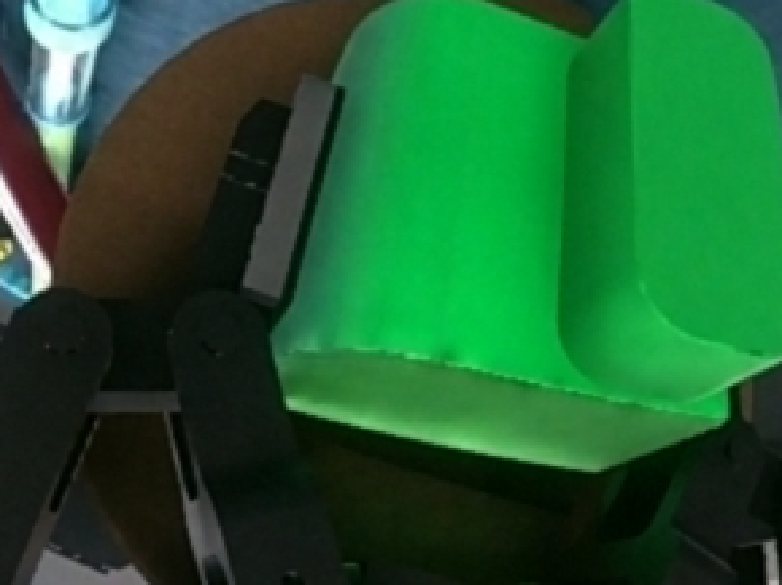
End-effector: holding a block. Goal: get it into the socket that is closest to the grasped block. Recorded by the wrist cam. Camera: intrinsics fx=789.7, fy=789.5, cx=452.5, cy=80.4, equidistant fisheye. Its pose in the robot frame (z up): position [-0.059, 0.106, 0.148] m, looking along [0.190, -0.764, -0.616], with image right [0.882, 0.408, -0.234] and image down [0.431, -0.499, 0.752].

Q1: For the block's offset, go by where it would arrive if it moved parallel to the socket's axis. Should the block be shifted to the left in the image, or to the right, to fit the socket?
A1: It should be shifted to the right.

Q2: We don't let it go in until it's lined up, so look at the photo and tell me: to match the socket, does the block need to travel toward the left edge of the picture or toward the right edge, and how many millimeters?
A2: Toward the right edge, 5.2 mm

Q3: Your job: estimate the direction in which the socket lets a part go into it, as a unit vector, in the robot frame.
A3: [0.00, -1.00, 0.00]

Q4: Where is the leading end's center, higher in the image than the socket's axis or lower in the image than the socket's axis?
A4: Higher

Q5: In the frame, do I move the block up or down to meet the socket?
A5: down

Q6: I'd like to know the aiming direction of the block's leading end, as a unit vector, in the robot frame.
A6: [0.06, -1.00, 0.07]

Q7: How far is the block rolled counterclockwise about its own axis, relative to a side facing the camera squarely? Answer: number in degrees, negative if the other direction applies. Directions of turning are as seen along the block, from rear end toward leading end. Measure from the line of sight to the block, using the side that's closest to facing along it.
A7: 33

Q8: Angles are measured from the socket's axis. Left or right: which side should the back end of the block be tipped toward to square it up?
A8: Right

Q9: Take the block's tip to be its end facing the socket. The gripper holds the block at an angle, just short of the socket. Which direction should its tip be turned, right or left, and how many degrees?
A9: Left, 2 degrees

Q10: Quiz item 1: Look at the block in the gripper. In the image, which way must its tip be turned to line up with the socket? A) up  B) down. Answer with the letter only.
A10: A

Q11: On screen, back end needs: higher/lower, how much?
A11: Lower, 5°

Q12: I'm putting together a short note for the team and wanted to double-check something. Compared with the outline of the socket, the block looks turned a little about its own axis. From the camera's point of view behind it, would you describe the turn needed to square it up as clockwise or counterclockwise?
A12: Clockwise

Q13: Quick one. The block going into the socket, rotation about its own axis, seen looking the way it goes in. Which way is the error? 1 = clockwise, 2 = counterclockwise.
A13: 2

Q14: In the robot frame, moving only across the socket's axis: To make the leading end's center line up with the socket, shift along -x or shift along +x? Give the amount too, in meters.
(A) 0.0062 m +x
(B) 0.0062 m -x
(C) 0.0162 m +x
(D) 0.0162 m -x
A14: A
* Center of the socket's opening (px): (462, 316)
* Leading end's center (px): (453, 279)
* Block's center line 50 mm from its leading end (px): (593, 133)
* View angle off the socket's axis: 29°
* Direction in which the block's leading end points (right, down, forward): [-0.37, 0.57, 0.73]
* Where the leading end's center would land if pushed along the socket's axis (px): (437, 290)
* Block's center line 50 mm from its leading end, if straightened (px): (610, 163)
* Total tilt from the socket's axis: 5°
